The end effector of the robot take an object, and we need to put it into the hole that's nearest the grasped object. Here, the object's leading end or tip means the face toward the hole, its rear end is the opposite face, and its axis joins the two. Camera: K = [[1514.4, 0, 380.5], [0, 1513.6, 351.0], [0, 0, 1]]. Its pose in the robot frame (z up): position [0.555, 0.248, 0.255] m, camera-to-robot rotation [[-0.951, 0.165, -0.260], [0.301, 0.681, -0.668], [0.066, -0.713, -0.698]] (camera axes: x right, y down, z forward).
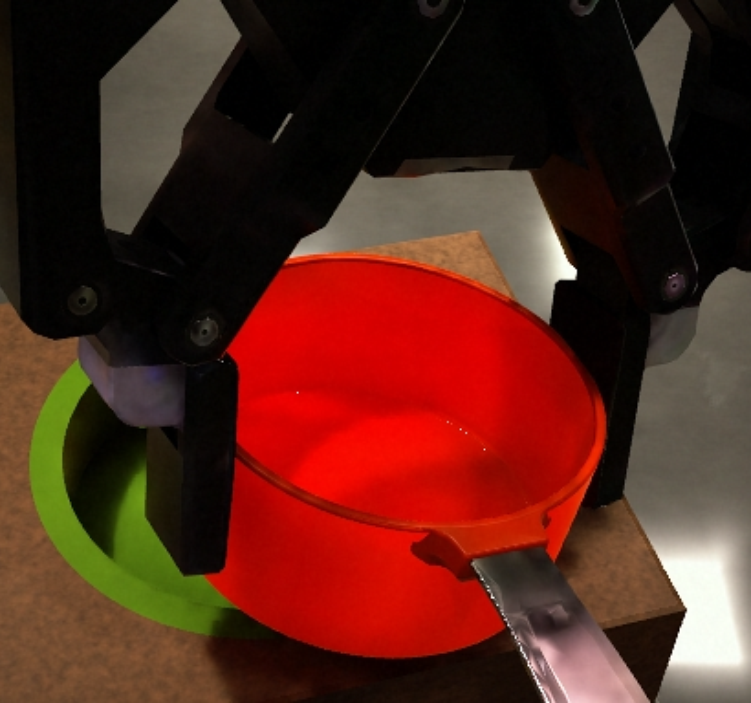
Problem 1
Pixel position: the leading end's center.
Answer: (361, 516)
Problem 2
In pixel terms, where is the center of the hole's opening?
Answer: (259, 448)
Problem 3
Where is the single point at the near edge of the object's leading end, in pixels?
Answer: (363, 662)
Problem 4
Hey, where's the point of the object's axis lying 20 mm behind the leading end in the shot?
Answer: (382, 434)
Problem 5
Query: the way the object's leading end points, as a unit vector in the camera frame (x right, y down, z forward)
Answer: [-0.19, 0.78, 0.60]
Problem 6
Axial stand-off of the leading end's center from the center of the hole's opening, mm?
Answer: 6.2 mm
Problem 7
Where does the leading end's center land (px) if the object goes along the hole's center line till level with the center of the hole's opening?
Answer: (359, 537)
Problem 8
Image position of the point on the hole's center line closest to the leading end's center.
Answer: (259, 426)
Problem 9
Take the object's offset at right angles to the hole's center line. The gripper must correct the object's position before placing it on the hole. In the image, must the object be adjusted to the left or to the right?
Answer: To the left
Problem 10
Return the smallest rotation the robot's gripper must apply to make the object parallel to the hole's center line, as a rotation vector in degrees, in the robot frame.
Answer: [-4, 9, 0]
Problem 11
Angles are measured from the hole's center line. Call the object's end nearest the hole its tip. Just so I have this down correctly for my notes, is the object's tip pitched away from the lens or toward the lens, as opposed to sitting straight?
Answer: Toward
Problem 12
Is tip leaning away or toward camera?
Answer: toward
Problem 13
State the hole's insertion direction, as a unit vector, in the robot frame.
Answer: [0.00, 0.00, -1.00]
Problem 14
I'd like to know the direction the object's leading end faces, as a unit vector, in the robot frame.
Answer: [0.16, 0.08, -0.98]
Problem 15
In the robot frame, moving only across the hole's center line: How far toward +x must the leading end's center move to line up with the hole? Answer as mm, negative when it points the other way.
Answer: +12.7
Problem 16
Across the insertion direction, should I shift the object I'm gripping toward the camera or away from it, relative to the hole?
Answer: I should shift it away from the camera.
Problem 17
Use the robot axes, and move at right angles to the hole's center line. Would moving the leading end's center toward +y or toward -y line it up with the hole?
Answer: -y
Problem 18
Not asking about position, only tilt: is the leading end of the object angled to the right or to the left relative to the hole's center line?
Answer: Left
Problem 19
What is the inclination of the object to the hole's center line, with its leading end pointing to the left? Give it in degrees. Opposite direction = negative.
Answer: +7
